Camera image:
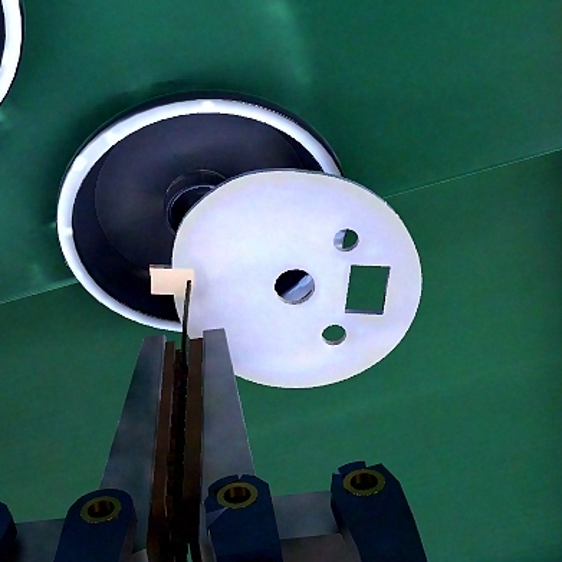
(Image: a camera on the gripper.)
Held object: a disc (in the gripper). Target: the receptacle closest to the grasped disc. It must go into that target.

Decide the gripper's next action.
Swing the disc's tail end 10.7° away from the camera, pivoting on its leading end. Shift the disc 16 mm left and 7 mm towards the camera. Then guide it straight in.
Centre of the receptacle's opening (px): [204, 226]
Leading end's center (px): [284, 284]
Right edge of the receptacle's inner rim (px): [333, 207]
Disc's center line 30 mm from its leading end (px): [297, 362]
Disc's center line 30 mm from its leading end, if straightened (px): [303, 384]
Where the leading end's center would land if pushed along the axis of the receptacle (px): [276, 241]
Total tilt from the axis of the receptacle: 10.8°
